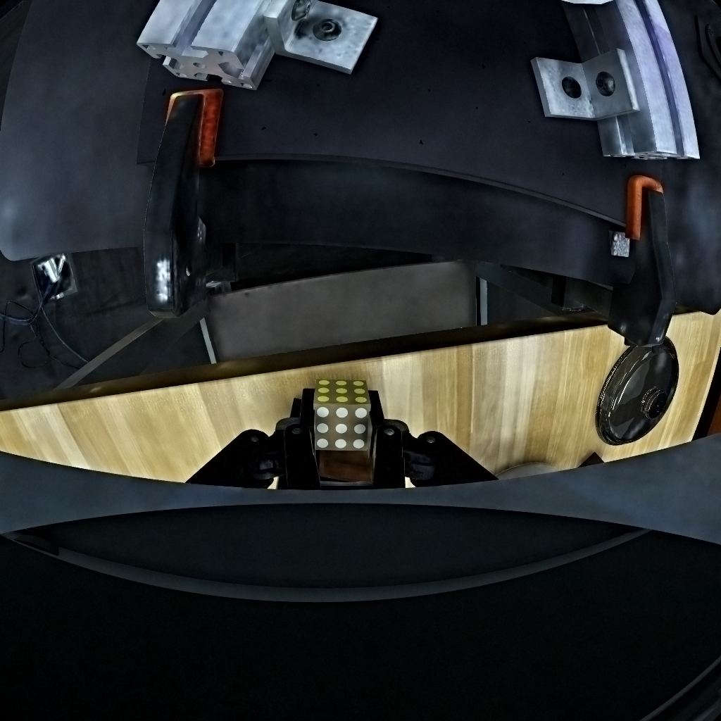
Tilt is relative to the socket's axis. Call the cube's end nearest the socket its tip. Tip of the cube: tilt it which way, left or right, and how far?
13° to the left
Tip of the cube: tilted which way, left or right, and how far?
13° to the right
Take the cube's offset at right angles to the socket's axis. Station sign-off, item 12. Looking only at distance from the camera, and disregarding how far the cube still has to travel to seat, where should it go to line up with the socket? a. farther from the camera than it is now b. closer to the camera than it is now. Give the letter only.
b
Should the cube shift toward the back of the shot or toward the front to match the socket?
Toward the front
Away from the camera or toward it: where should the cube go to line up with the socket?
Toward it
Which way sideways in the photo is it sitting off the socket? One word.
left
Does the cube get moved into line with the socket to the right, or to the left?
right
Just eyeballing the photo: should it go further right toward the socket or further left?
It should go further right.
